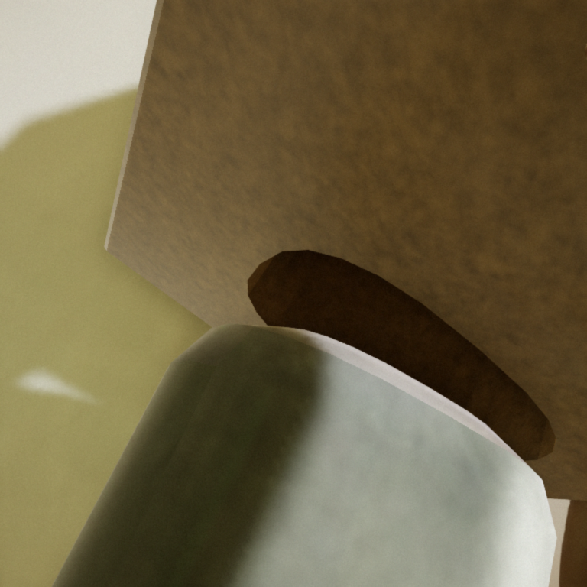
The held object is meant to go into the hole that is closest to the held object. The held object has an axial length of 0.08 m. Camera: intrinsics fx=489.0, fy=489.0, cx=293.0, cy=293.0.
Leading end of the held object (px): (378, 390)
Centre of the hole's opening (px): (392, 369)
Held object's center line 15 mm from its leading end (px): (333, 519)
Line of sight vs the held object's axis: 75°
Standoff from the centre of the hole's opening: 7.1 mm
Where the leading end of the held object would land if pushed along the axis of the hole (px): (400, 342)
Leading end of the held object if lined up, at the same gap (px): (372, 414)

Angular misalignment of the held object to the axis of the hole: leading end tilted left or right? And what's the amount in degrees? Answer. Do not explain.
5° left

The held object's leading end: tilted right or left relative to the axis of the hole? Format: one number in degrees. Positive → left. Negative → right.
+5

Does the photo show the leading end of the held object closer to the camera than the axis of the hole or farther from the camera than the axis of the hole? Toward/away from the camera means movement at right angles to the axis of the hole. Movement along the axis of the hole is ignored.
Closer

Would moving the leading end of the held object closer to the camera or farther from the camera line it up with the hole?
Farther

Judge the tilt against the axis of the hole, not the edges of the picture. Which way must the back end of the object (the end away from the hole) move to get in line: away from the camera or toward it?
Toward it

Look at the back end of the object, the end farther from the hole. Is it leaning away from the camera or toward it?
Away
